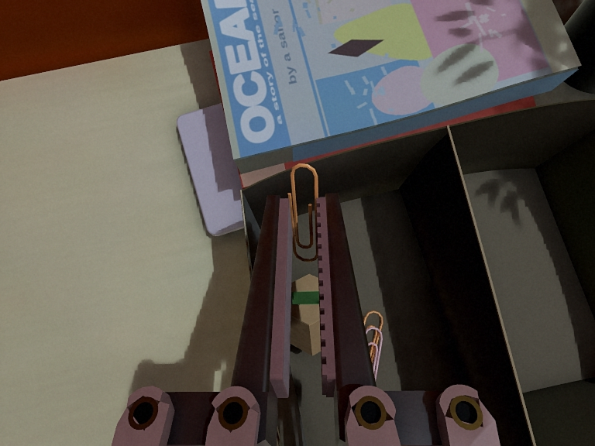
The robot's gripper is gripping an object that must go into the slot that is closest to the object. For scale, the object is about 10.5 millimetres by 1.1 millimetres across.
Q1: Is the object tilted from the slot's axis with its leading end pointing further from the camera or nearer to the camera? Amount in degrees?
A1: Nearer, 1°
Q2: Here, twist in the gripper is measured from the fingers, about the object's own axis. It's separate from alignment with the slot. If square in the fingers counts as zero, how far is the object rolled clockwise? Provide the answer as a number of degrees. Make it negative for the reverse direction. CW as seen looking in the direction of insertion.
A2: 12
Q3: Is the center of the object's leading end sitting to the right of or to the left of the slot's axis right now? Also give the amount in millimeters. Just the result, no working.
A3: 0 mm
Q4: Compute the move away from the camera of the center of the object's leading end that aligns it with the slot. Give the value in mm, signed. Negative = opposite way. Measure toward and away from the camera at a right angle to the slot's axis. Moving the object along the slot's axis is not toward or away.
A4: -3
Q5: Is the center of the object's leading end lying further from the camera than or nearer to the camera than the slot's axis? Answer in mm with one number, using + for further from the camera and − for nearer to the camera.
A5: 3
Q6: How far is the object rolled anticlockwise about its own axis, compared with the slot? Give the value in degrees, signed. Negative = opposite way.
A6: -11
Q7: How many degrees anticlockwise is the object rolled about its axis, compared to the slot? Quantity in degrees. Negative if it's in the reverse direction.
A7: -11
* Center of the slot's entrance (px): [309, 297]
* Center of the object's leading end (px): [306, 261]
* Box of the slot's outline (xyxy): [291, 291, 326, 304]
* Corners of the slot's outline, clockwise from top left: [291, 292], [326, 291], [326, 303], [291, 304]
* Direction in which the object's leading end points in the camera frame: [0.05, 0.72, 0.70]
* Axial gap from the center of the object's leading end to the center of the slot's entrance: 22 mm
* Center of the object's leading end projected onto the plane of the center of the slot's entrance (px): [309, 291]
